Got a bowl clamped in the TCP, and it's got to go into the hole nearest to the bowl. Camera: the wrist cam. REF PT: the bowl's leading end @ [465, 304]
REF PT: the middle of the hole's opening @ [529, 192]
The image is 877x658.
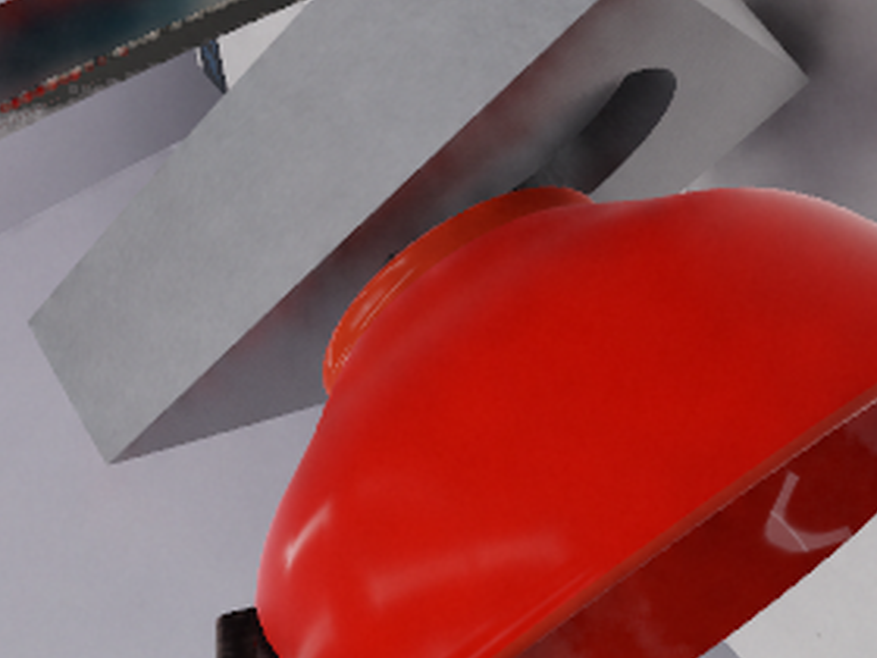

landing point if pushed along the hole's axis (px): [421, 243]
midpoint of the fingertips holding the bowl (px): [282, 612]
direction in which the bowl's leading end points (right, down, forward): [-0.48, -0.70, 0.53]
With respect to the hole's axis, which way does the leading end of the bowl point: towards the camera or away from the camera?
away
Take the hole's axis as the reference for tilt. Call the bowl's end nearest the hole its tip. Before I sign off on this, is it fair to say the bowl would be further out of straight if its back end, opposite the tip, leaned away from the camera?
No
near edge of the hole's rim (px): [506, 142]
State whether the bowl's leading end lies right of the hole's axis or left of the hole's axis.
left
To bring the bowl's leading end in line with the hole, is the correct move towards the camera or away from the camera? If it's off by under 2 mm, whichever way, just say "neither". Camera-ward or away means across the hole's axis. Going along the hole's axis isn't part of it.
away
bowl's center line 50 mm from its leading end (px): [658, 573]
